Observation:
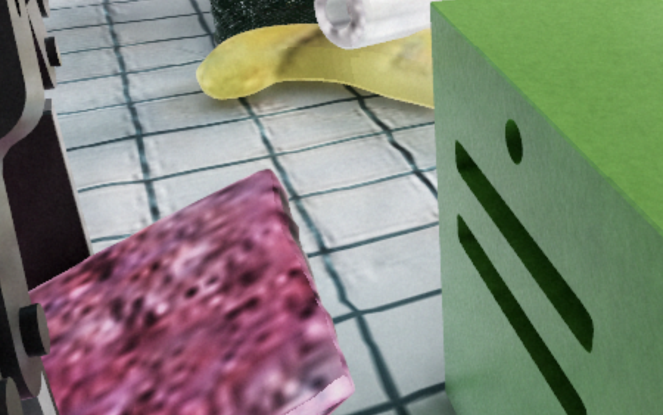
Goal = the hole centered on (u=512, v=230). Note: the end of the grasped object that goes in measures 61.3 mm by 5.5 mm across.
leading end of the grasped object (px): [311, 257]
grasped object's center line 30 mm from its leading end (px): [131, 356]
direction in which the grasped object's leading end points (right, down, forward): [0.86, -0.48, 0.18]
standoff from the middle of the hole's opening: 36 mm
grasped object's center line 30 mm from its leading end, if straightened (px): [99, 302]
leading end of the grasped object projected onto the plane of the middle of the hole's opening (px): [520, 212]
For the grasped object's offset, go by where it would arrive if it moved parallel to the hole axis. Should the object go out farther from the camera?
Yes
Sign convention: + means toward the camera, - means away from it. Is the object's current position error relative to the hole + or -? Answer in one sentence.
The error is +.
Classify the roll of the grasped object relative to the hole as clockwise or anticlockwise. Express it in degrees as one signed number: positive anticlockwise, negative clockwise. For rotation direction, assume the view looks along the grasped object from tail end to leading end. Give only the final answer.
-1
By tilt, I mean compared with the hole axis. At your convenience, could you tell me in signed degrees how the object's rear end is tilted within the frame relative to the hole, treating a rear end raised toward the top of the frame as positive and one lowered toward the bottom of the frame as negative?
-17°
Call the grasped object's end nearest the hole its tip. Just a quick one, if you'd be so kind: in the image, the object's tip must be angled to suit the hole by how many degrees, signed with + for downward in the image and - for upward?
+17°
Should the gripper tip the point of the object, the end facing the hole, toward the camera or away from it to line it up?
Away from it
